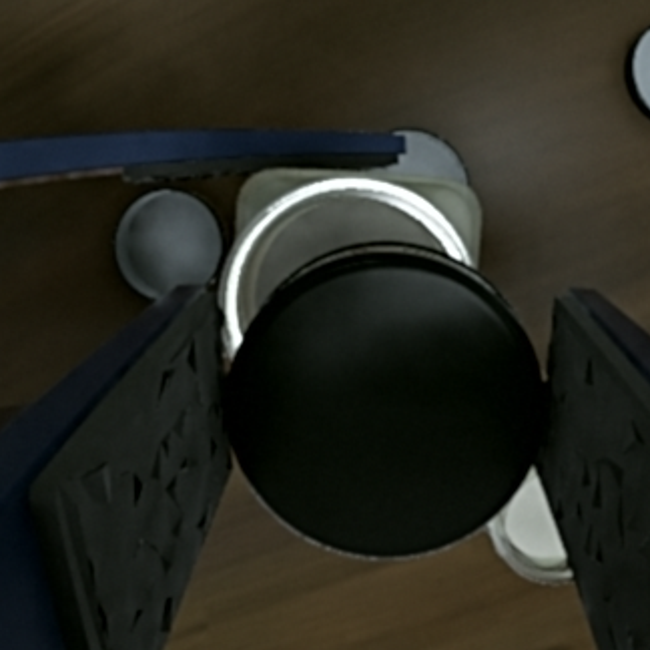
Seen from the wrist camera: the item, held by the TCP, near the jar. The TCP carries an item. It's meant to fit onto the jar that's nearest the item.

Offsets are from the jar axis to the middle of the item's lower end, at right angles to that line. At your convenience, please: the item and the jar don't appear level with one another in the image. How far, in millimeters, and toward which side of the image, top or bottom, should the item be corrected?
Toward the top, 10 mm

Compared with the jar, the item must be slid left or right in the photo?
Left

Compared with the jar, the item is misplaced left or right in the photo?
Right
